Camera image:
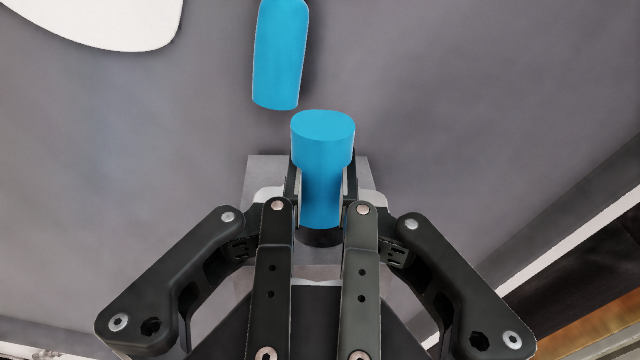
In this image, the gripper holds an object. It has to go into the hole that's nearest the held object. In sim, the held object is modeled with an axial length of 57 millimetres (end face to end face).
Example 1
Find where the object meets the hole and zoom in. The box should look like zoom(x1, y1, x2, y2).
zoom(250, 50, 470, 270)
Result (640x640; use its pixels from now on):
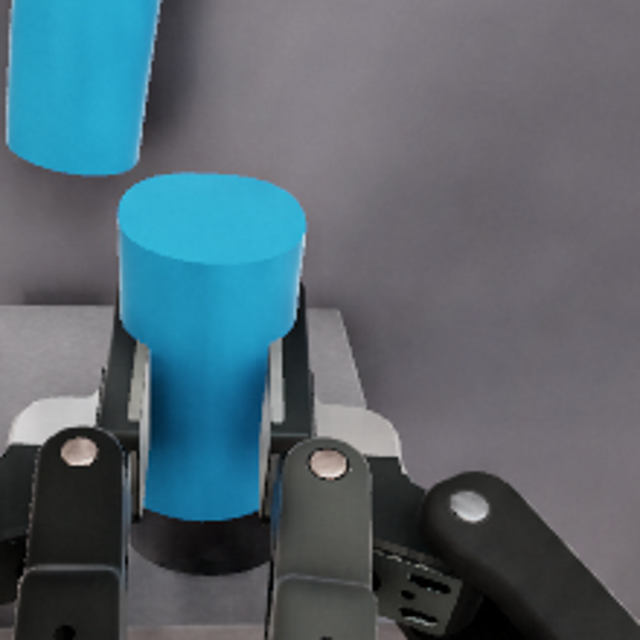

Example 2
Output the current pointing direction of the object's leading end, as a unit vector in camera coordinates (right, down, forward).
[-0.06, 0.72, 0.69]

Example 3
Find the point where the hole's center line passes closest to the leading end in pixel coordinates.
(210, 483)

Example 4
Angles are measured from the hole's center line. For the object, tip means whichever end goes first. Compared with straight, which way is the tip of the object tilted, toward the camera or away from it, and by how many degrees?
Away from the camera, 4°

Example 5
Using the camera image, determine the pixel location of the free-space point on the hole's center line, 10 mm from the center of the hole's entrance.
(209, 489)

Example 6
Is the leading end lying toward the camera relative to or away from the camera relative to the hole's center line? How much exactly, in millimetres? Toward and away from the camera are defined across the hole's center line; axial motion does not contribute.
3.2 mm away

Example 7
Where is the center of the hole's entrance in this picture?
(206, 524)

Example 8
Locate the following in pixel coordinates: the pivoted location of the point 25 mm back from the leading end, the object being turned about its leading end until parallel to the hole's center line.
(209, 367)

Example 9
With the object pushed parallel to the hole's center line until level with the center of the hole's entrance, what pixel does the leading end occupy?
(197, 511)

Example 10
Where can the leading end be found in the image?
(200, 470)

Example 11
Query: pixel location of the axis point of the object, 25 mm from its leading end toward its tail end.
(209, 373)
